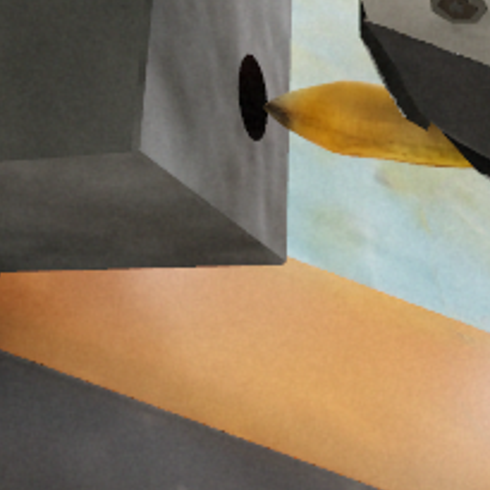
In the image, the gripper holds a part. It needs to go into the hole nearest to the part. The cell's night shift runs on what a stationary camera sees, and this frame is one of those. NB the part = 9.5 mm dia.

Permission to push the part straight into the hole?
No. Tilt the part's back end 12° up in the image and 7° away from the camera, pivoting on its leading end. Move the part 1.2 mm up in the image and 1.2 mm toward the camera. Then push it straight in.
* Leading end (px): x=263, y=106
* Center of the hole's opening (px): x=253, y=97
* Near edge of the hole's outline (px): x=238, y=98
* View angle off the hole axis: 71°
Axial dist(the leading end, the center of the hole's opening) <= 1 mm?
Yes
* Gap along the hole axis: 0.8 mm
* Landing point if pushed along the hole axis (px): x=257, y=106
